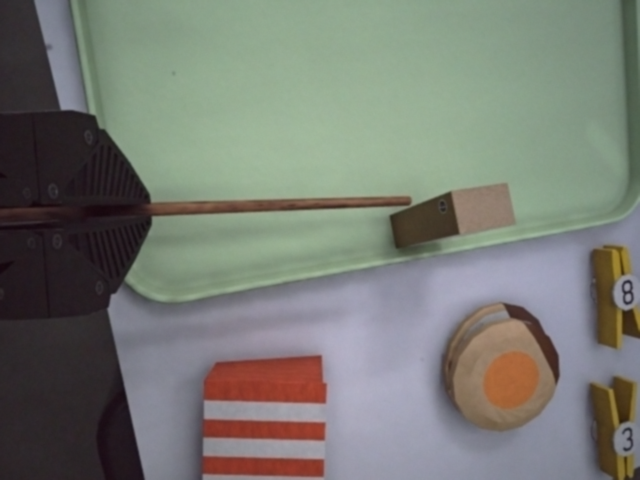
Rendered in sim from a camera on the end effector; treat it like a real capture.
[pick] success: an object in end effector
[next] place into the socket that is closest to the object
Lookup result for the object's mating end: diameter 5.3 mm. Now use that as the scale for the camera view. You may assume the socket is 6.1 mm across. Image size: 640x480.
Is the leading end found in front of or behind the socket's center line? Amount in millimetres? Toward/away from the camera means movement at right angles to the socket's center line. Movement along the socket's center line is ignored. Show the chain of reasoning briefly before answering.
Leading end at x=410, y=200, socket at x=442, y=206
Gap along the axis ≈ 13.7 mm
Pushed straight in, it lands at x=433, y=197
Its miss has a component of 8.3 px away from the viewer
Scale that way ≈ 1.04 px/mm
Offset = 8.3 / 1.04 = 8.0 mm
Answer: 8.0 mm behind
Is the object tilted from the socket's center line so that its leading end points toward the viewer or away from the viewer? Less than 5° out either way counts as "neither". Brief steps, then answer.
If it were straight, the object would be seen about 61° from end-on
It's seen about 61° from end-on
Its tail end leans 61 - 61 = 0°
Answer: neither
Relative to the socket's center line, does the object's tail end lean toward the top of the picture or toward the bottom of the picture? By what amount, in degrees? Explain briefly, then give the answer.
Leading end at x=410, y=200
50 mm back along its center line: x=318, y=203
If it were straight, that would be at x=319, y=214
The difference has a component of 10.1 px toward the top of the picture
At about 2.06 px/mm, that's 10.1 / 2.06 = 4.9 mm
Its tail end leans asin(4.9 / 50) = 6° that way, so its leading end points toward the bottom of the picture
Answer: 6° up
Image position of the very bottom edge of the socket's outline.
x=443, y=212
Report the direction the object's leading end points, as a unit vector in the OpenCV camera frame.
[0.95, -0.06, 0.32]
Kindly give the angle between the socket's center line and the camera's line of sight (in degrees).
58
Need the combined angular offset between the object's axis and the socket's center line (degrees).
6
